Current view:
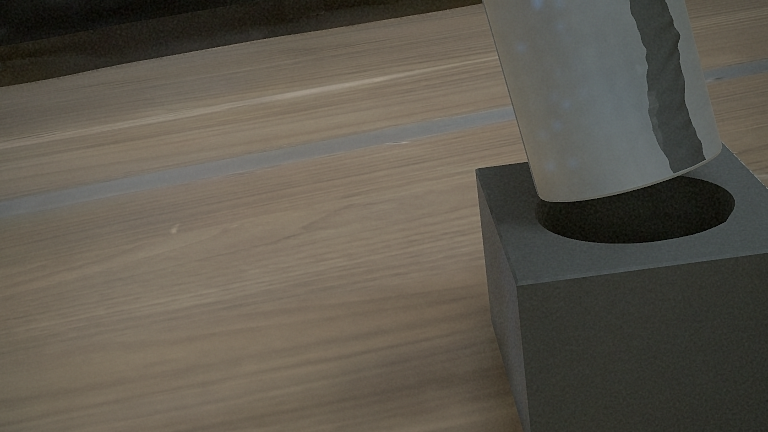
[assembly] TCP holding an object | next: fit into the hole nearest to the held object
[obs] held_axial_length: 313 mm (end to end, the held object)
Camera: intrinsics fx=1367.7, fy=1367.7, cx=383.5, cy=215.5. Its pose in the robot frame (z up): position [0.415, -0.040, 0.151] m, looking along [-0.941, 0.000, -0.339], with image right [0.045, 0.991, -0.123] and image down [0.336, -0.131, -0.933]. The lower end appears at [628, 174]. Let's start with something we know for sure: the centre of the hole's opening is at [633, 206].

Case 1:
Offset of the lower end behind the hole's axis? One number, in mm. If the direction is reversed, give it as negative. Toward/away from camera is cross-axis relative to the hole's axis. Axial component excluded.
3.1
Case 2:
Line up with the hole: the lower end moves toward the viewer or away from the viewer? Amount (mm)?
3.1 mm toward
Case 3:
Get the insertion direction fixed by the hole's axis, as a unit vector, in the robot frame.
[0.00, 0.00, -1.00]
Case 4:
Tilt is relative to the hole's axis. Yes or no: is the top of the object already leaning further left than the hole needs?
yes
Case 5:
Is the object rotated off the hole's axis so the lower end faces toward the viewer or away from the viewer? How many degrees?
8° toward
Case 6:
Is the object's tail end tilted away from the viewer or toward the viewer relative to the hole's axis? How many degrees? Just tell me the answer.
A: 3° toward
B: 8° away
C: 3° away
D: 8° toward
B
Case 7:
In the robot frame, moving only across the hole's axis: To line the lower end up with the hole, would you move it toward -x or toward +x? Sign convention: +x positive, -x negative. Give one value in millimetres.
3.1
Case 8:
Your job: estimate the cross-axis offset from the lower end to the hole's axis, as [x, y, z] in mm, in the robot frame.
[3.1, 0.1, 0.0]
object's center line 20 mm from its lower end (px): [606, 94]
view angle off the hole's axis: 70°
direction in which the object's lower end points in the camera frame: [0.29, 0.94, 0.17]
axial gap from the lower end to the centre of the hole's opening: 7.3 mm
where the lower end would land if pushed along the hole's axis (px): [630, 202]
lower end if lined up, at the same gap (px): [631, 178]
